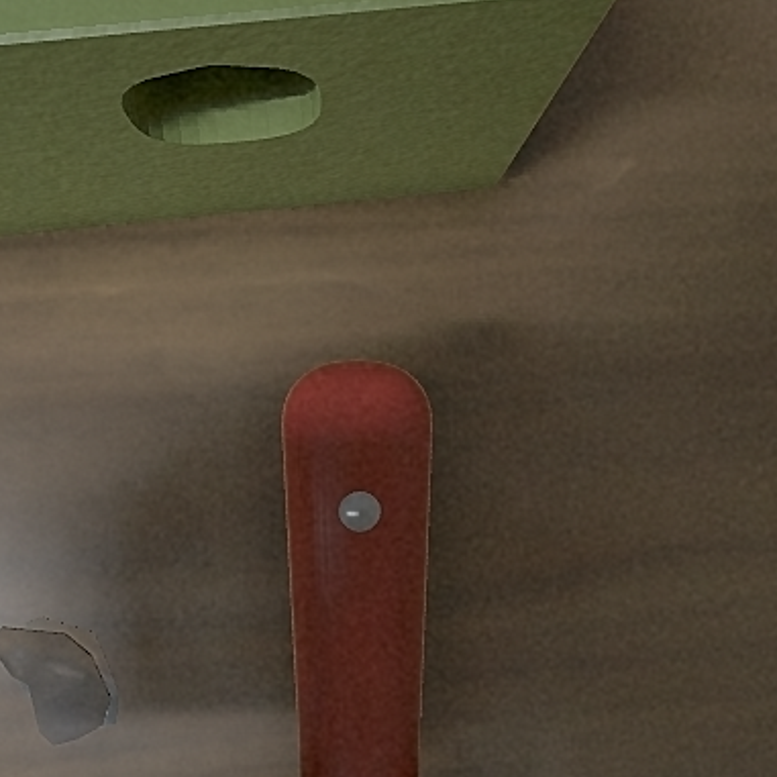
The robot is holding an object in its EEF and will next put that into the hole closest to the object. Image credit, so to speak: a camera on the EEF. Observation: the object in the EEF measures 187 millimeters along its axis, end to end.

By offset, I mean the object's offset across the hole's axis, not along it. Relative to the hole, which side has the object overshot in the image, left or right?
Right

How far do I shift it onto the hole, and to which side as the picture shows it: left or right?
11 mm to the left

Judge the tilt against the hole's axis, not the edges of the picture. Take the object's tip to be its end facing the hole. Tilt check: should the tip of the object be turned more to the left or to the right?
left

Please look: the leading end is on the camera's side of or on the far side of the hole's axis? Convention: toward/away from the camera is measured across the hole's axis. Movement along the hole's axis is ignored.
camera's side

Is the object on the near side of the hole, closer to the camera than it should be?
Yes
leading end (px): [356, 360]
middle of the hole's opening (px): [225, 109]
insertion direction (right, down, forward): [-0.10, -0.98, -0.18]
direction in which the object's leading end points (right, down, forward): [0.00, -0.98, -0.19]
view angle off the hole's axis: 67°
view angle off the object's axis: 85°
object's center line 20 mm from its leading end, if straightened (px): [375, 539]
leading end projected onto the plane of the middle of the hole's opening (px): [329, 96]
